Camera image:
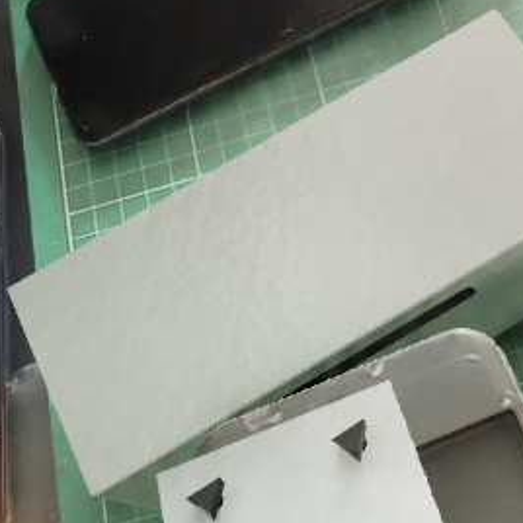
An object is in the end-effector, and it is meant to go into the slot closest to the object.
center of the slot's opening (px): (353, 361)
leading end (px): (333, 377)
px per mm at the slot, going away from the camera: 1.1
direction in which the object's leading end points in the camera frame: [-0.34, -0.81, 0.49]
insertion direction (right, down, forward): [-0.49, -0.78, 0.39]
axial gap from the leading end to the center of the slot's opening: 11 mm
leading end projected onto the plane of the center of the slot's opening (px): (310, 335)
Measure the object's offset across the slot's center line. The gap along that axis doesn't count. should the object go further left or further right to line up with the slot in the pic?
further right
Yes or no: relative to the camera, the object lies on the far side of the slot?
No
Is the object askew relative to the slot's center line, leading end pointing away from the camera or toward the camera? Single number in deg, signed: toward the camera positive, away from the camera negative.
-5.5
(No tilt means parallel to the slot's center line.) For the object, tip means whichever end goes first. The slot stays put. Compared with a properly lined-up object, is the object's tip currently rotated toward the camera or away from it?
The tip is rotated 5.5° away from the camera.
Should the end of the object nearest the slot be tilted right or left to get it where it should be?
left
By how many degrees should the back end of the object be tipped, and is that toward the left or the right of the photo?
8.7°, toward the right.
